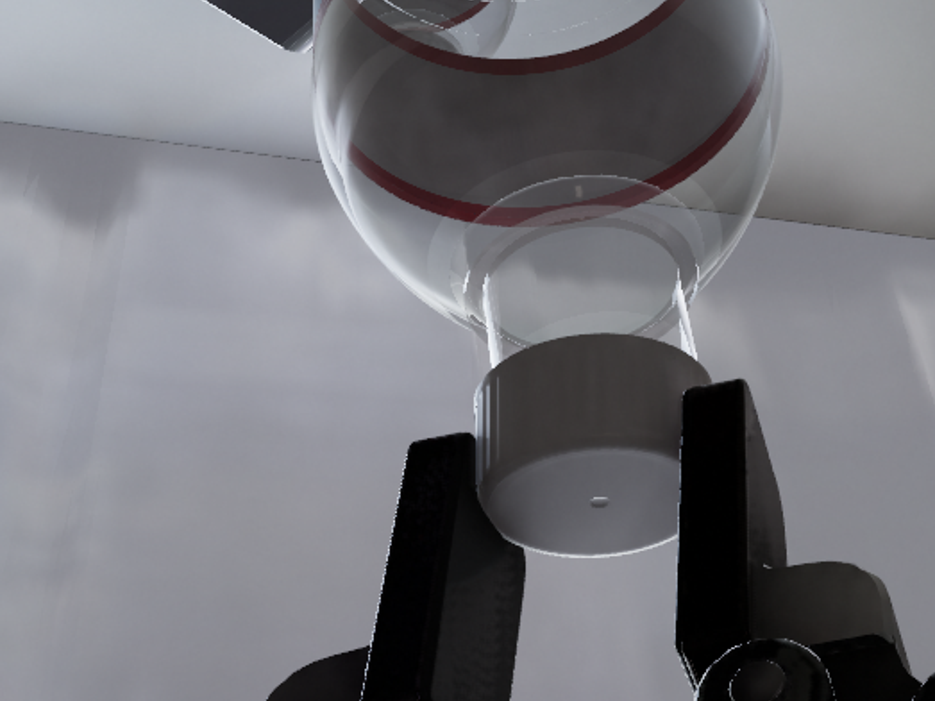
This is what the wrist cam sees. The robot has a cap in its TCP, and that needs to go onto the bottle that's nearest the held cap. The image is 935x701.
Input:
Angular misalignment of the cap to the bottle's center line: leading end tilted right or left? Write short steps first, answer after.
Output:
Leading end at (594, 402)
10 mm back along its center line: (598, 479)
If it were straight, that would be at (606, 475)
The difference has a component of 8.3 px left
At about 9.12 px/mm, that's 8.3 / 9.12 = 0.9 mm
Its rear end leans asin(0.9 / 10) = 5° that way, so its leading end points right
=> right
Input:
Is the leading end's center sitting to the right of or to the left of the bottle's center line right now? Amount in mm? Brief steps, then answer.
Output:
Leading end at (594, 402), bottle at (583, 295)
Gap along the axis ≈ 15.6 mm
Pushed straight on, it lands at (578, 299)
Its miss has a component of 4.9 px left
Scale that way ≈ 8.26 px/mm
Offset = 4.9 / 8.26 = 0.6 mm
=> left, 0.6 mm
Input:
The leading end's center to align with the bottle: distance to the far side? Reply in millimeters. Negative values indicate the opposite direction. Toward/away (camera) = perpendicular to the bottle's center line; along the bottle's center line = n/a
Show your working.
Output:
Leading end at (594, 402), bottle at (583, 295)
Gap along the axis ≈ 15.6 mm
Pushed straight on, it lands at (578, 299)
Its miss has a component of 3.4 px to the far side
Scale that way ≈ 5.37 px/mm
Offset = 3.4 / 5.37 = 0.6 mm
=> -0.6
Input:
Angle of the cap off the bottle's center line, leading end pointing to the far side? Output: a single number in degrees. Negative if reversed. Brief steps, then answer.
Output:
If it were straight, the cap would be seen about 53° from end-on
It's seen about 58° from end-on
Its rear end leans 58 - 53 = 5° to the far side, so its leading end points to the near side
=> -5
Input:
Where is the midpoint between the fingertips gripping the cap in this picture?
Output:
(604, 470)
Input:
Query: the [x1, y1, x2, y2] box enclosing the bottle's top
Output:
[463, 212, 699, 370]
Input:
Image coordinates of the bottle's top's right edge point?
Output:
(699, 275)
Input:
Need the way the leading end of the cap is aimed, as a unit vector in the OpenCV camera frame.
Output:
[-0.10, -0.73, 0.67]
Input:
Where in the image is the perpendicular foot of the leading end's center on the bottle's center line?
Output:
(599, 398)
